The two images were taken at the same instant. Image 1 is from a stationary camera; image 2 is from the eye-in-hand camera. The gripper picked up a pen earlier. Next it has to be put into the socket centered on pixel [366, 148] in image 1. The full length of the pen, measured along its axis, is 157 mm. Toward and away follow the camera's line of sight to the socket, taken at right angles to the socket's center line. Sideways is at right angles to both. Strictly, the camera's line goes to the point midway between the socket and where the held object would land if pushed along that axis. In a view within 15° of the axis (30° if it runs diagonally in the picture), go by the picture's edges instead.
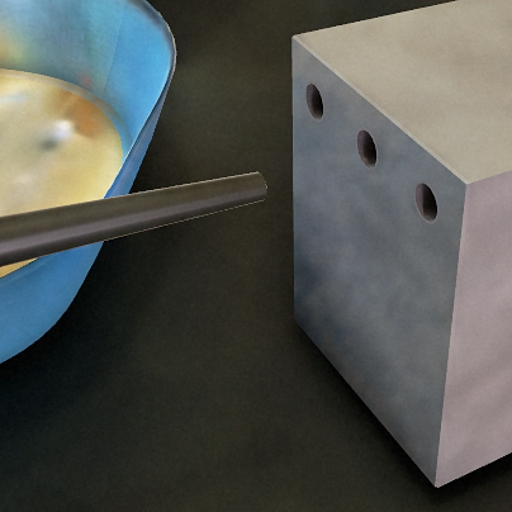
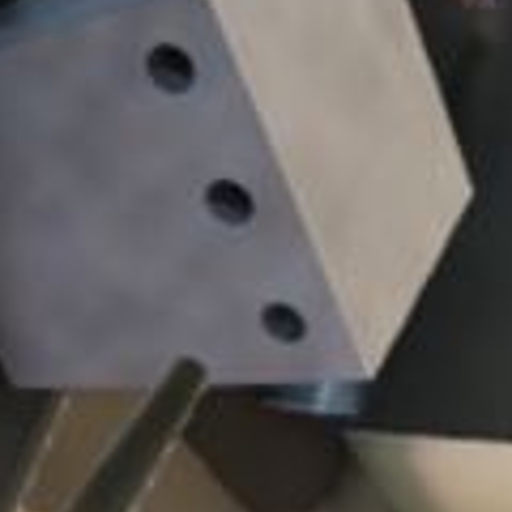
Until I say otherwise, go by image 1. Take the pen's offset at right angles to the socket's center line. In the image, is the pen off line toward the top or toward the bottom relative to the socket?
Toward the bottom
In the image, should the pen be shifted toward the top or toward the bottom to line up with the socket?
Toward the top
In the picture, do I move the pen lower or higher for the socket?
Move it higher in the picture.
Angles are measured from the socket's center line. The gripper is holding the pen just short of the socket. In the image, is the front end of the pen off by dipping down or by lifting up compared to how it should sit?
down
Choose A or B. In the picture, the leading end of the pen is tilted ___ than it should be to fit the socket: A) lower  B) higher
A
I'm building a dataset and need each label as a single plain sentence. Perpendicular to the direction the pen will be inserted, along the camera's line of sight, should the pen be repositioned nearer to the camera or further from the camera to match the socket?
It should be repositioned further from the camera.
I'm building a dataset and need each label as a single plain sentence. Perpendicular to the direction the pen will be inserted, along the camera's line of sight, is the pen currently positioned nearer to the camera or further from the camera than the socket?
It is positioned nearer to the camera.
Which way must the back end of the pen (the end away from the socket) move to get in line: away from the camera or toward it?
Away from the camera
